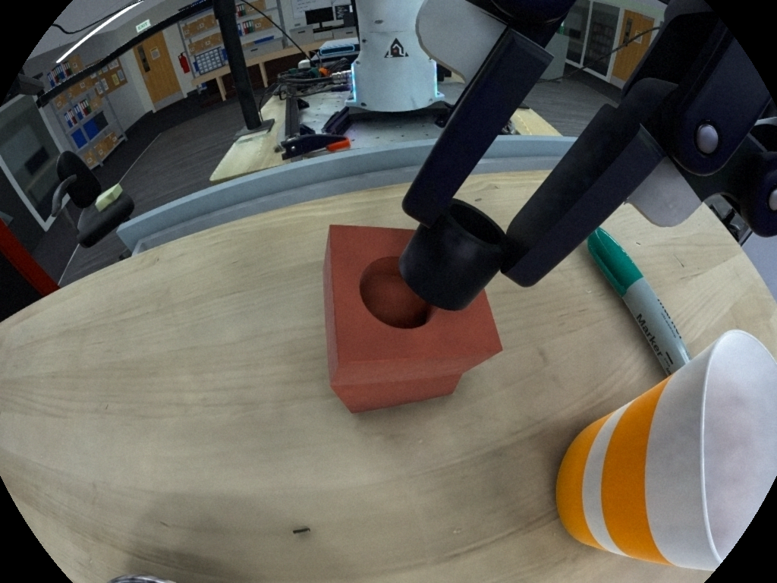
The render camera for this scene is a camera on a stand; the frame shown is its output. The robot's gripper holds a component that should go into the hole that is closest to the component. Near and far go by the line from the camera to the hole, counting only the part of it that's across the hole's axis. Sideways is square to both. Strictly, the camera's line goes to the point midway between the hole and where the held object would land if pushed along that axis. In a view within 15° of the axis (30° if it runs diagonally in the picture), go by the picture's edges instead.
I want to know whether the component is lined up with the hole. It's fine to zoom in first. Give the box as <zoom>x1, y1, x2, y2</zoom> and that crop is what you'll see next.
<zoom>290, 150, 540, 400</zoom>
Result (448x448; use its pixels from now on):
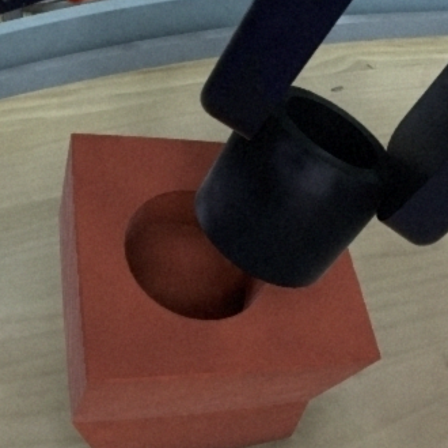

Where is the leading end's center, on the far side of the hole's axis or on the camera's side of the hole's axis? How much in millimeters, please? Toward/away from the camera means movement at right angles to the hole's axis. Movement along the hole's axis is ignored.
1 mm to the camera's side

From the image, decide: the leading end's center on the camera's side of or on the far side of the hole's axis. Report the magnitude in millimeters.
1 mm to the camera's side

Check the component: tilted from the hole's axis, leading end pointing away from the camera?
no

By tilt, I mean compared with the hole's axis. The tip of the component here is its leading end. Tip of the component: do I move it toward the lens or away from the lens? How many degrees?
Away from the lens, 16°

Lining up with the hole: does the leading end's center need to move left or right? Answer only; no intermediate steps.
left

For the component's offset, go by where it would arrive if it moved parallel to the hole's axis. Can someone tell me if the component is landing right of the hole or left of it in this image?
It's landing right of it.

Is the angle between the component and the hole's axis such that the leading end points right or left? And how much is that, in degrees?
1° left

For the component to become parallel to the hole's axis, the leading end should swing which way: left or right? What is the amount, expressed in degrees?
1° right

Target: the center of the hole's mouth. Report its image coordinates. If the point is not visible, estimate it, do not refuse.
x=199, y=250

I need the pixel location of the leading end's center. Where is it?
x=263, y=228

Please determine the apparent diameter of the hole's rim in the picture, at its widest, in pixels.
150

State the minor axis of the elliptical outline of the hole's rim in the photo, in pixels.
123

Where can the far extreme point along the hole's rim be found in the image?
x=232, y=203

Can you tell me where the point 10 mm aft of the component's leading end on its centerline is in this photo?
x=302, y=173

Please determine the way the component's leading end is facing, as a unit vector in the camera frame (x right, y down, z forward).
[-0.40, 0.65, 0.65]

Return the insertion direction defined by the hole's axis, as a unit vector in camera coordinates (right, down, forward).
[-0.26, 0.49, 0.83]

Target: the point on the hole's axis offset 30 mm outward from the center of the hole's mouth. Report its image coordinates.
x=276, y=118

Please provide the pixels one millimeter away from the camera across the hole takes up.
5.2

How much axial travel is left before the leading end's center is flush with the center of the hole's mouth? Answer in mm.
14 mm

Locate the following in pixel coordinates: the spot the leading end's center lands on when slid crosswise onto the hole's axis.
x=229, y=200

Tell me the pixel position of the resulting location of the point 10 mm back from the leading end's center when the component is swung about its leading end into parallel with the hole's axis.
x=295, y=184

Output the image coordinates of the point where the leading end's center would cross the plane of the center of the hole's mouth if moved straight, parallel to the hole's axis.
x=228, y=275
